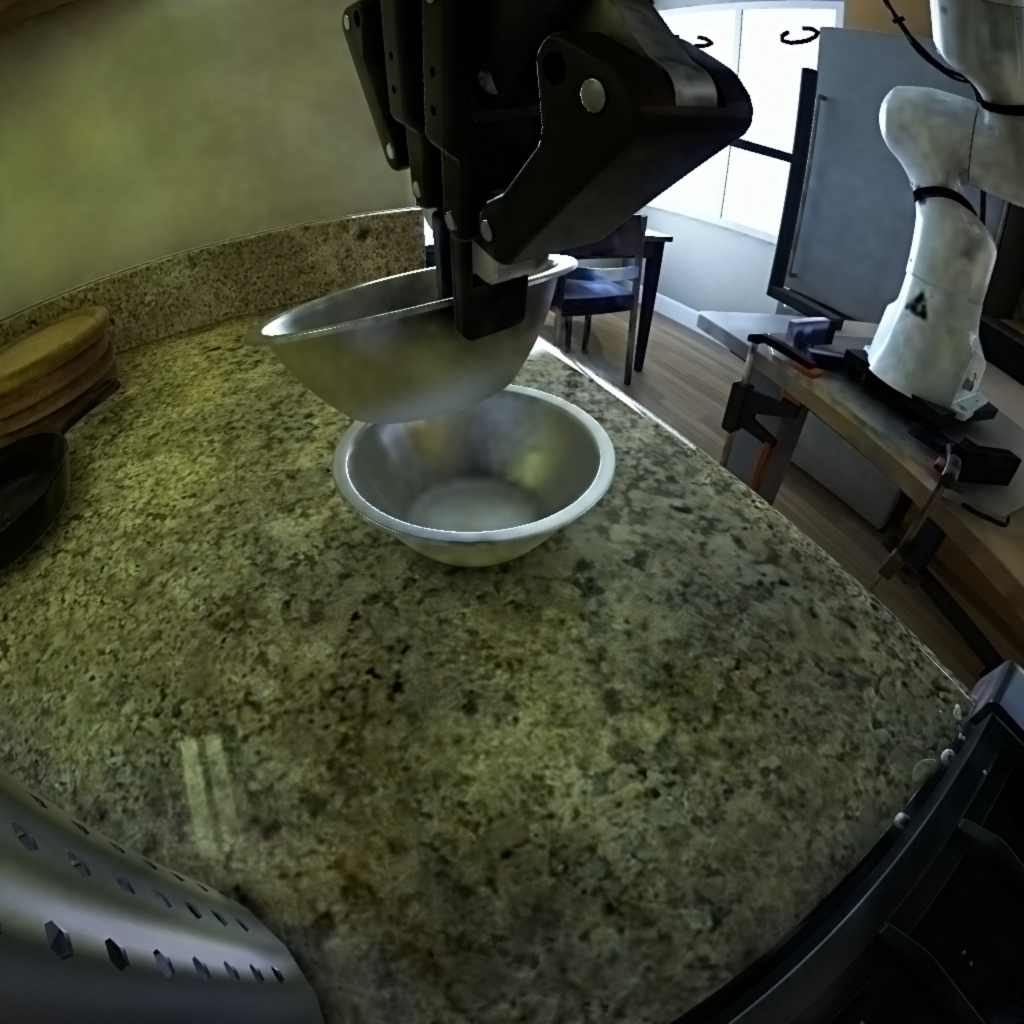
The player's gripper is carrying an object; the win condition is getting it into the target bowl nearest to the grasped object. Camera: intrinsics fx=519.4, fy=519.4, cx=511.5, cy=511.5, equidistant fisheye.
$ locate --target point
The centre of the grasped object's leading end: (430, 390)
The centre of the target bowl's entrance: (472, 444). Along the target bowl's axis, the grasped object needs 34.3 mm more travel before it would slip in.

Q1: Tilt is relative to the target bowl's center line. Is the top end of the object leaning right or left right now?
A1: Left

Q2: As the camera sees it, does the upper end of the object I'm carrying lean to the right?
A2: No

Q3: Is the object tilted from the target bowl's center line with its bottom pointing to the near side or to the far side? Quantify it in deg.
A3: 9° to the near side

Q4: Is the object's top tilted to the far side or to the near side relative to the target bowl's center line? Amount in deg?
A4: 9° to the far side

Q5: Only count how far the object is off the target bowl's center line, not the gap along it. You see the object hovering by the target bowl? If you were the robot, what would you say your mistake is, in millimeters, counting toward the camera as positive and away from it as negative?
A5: +7.1 mm

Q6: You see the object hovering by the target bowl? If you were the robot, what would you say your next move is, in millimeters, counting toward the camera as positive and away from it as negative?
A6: -7.1 mm

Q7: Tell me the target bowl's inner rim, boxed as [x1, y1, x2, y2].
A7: [345, 387, 601, 530]

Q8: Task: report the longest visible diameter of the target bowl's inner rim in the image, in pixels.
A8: 256

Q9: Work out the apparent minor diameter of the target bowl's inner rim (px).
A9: 143

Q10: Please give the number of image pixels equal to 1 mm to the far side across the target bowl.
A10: 1.1

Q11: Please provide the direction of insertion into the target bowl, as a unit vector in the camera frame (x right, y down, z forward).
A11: [-0.02, 0.76, 0.65]

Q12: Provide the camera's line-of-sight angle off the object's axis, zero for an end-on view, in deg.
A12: 72

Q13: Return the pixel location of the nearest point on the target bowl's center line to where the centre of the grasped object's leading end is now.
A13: (471, 382)

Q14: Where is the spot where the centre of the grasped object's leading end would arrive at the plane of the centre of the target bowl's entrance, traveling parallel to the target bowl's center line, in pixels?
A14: (435, 454)

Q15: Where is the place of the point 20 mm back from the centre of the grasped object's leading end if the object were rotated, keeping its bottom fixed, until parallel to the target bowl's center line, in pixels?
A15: (428, 349)
